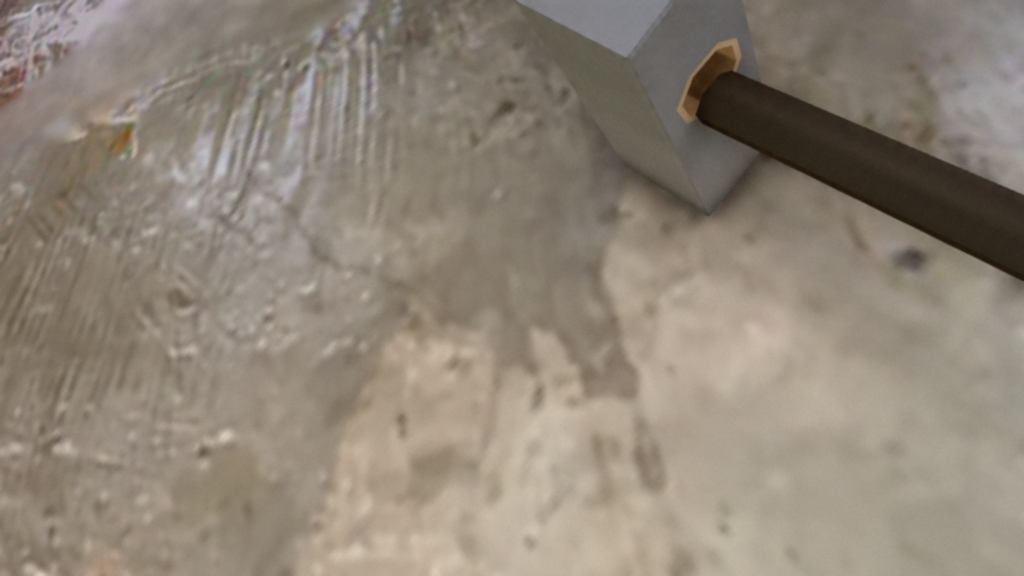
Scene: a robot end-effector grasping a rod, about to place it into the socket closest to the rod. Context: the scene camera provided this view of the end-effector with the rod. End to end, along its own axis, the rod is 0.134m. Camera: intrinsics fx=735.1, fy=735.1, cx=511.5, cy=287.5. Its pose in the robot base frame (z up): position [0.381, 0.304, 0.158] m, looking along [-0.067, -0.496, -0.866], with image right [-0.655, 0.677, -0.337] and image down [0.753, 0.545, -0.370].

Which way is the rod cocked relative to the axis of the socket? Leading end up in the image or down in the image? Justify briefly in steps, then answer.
Leading end at (715, 98)
50 mm back along its center line: (979, 219)
If it were straight, that would be at (974, 230)
The difference has a component of 12.4 px up in the image
At about 6.95 px/mm, that's 12.4 / 6.95 = 1.8 mm
Its back end leans asin(1.8 / 50) = 2° that way, so its leading end points down in the image
Final answer: down
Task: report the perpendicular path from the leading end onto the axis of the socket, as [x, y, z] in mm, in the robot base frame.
[0.4, 0.0, 5.0]
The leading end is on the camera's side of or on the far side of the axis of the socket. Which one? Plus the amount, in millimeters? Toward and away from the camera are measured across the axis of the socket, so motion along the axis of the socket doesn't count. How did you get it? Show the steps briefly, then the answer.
Leading end at (715, 98), socket at (709, 83)
Gap along the axis ≈ 0.4 mm
Pushed straight in, it lands at (714, 97)
Its miss has a component of 10.5 px away from the camera
Scale that way ≈ 2.29 px/mm
Offset = 10.5 / 2.29 = 4.6 mm
Final answer: far side, 4.6 mm
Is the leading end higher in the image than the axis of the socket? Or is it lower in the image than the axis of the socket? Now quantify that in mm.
lower, 1.9 mm
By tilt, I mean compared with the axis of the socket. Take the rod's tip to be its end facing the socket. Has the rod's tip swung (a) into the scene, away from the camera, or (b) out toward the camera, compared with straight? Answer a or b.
a
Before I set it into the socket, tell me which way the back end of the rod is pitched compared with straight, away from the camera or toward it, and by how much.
Toward the camera by 3°
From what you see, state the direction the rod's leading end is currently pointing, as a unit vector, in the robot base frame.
[0.00, -1.00, -0.07]
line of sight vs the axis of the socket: 64 deg
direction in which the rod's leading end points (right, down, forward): [-0.65, -0.51, 0.55]
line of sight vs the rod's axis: 62 deg
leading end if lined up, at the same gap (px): (711, 84)
